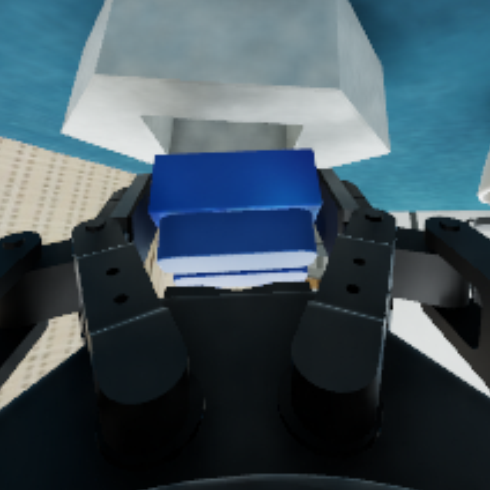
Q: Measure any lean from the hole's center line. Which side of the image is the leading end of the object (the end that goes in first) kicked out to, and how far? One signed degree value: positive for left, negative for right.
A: 5°
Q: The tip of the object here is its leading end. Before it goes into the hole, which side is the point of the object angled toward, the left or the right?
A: It's angled toward the left.
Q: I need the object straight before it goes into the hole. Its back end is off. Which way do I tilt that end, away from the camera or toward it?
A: Away from the camera.
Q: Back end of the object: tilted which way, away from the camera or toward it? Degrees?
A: Toward the camera, 12°
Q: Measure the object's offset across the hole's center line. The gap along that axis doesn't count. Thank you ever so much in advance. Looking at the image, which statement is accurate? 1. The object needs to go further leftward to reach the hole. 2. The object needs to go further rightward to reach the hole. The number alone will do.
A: 1
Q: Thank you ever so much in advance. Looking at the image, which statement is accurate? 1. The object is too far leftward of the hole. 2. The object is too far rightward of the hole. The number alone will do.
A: 2
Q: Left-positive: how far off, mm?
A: -6 mm
